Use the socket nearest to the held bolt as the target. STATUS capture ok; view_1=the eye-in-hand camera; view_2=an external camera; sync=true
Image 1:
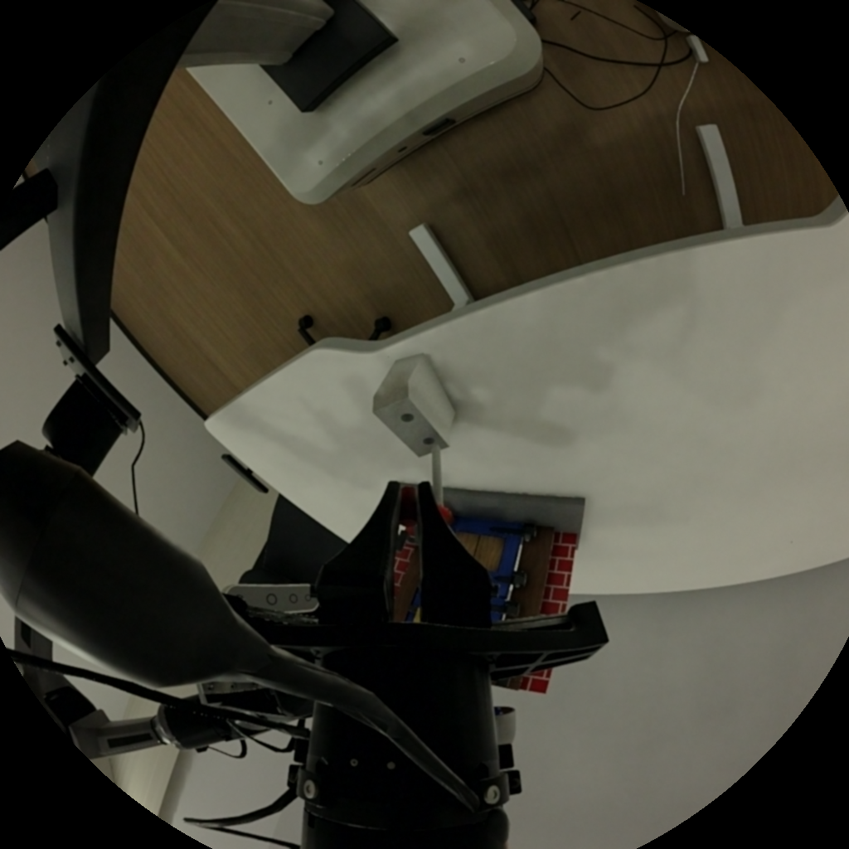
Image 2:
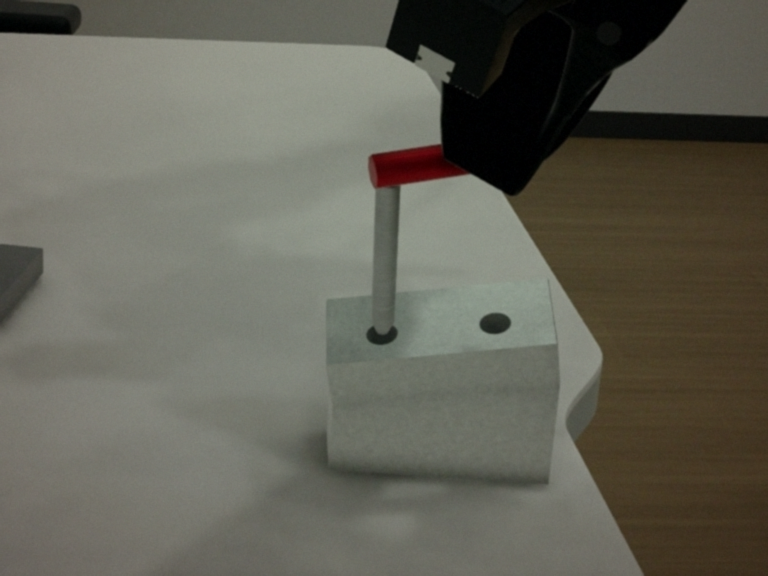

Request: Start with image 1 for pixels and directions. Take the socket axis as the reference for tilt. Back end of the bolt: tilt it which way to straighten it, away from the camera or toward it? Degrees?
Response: Away from the camera, 7°
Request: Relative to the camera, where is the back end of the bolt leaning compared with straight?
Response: Toward the camera
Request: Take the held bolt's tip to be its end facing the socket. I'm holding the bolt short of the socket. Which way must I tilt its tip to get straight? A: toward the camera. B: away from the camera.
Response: A
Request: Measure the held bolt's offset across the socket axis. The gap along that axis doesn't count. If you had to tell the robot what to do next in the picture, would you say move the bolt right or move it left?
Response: I'd say move it left.
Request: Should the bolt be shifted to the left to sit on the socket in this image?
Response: Yes
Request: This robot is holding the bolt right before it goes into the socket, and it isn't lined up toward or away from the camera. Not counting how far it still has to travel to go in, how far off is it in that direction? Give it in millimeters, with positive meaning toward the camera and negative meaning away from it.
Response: +2.6 mm
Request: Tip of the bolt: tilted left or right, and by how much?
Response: Right by 3°
